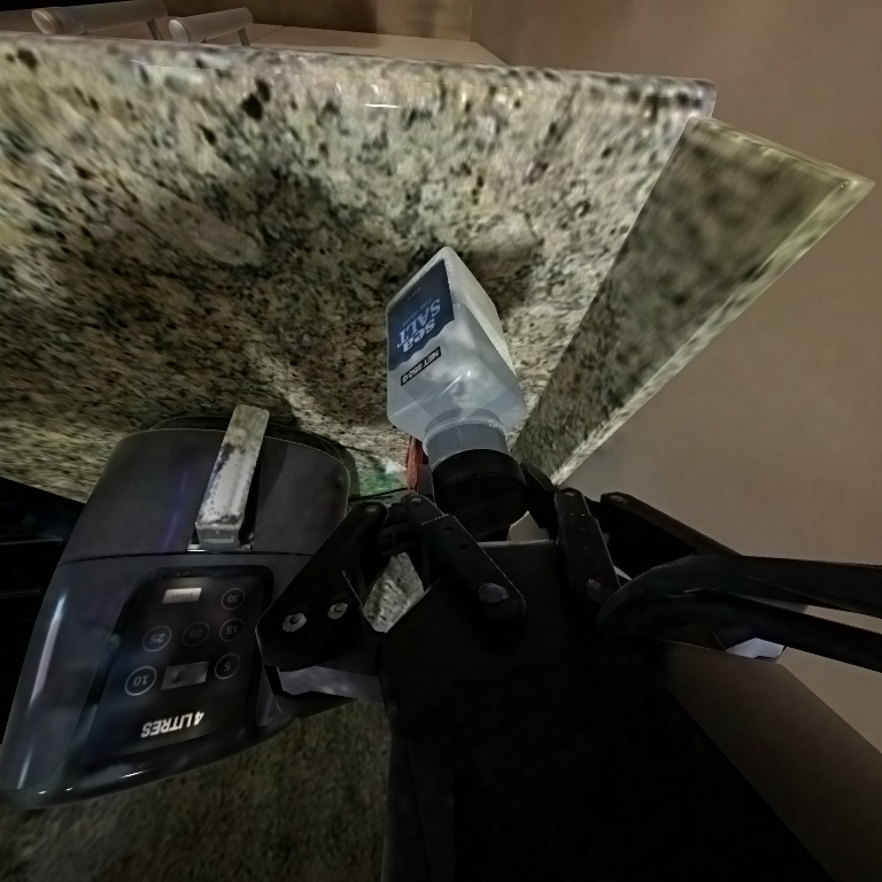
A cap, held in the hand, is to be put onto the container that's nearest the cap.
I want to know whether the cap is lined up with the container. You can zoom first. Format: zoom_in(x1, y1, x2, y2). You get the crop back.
zoom_in(370, 380, 560, 570)
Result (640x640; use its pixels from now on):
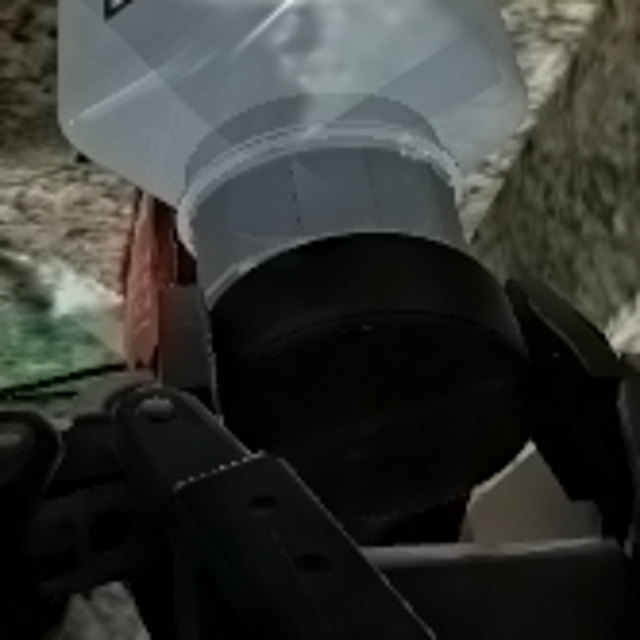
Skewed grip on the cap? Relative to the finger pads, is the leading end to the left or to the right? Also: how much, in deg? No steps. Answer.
0 degrees
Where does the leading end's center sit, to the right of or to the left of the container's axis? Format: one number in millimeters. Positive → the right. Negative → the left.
2.1
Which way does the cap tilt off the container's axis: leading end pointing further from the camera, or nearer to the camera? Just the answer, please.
further
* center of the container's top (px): (335, 298)
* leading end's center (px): (355, 342)
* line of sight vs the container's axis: 65 degrees
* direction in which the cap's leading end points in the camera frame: [-0.06, -0.68, 0.73]
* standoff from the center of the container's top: 9.0 mm
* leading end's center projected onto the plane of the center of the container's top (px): (346, 296)
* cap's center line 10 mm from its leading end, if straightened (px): (364, 397)
